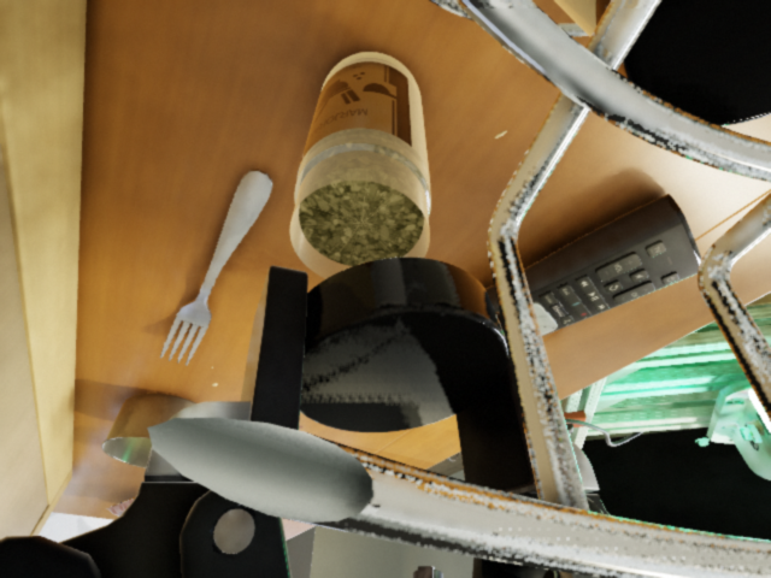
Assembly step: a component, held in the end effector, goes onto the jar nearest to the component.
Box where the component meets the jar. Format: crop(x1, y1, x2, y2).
crop(220, 50, 630, 460)
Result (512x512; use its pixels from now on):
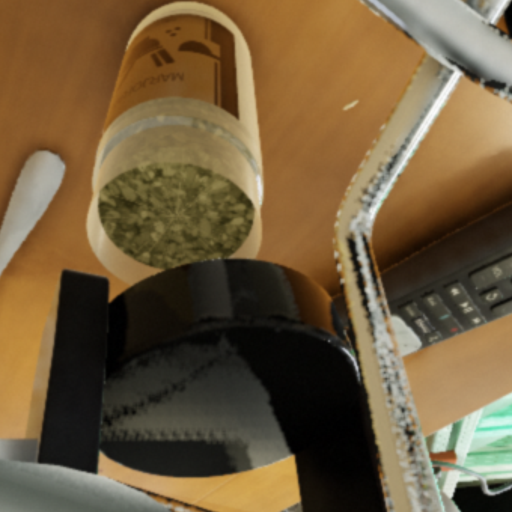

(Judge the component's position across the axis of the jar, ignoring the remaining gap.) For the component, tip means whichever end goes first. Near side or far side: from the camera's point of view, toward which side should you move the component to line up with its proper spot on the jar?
Far side

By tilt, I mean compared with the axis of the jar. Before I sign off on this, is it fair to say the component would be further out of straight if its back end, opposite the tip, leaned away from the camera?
No

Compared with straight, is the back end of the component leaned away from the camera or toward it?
Toward the camera

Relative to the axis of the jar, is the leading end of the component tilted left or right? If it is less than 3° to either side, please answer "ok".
left

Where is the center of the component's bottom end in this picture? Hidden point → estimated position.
(213, 353)

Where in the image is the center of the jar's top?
(176, 216)

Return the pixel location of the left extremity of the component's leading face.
(83, 363)

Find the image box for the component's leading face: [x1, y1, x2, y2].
[82, 256, 338, 421]

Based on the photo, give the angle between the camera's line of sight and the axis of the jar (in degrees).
39°

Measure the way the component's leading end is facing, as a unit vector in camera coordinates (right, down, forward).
[-0.14, -0.71, 0.69]

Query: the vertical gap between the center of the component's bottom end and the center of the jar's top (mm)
41.8 mm

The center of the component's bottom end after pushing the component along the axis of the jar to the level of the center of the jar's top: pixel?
(214, 206)

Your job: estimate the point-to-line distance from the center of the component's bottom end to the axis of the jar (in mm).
9.3 mm

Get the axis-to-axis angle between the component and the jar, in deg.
9°
